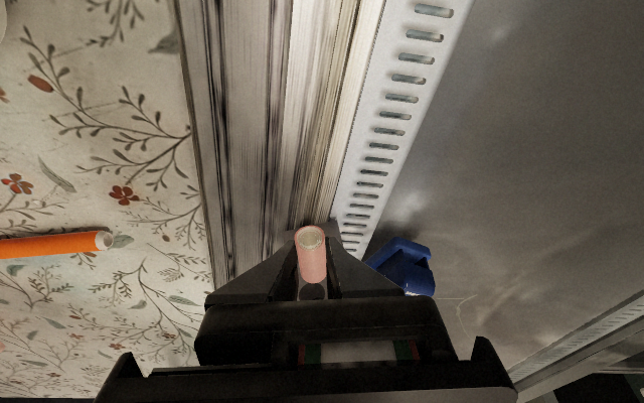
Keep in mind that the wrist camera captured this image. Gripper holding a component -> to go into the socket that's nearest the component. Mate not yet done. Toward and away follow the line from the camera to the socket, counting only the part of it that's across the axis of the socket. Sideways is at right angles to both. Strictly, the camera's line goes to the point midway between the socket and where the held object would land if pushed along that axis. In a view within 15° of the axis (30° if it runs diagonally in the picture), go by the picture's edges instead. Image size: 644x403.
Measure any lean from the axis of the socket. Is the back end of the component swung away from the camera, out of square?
No
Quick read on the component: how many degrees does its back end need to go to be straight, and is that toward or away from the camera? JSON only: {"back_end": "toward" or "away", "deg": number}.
{"back_end": "away", "deg": 7.1}
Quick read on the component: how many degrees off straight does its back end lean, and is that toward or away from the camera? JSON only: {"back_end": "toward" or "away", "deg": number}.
{"back_end": "toward", "deg": 7.1}
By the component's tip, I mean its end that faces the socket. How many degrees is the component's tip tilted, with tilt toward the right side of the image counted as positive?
-6.1°
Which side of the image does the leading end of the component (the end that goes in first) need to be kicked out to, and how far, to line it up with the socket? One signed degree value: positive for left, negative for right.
-6.1°
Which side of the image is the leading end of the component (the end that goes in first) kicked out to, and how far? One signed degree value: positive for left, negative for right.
6.1°
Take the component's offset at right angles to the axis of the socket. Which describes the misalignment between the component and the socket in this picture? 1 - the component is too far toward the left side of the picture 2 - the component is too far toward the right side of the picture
2
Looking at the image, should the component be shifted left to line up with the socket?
Yes
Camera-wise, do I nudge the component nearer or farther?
farther
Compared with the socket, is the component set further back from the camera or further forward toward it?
Further forward
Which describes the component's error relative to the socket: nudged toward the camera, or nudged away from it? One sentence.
It's nudged toward the camera.
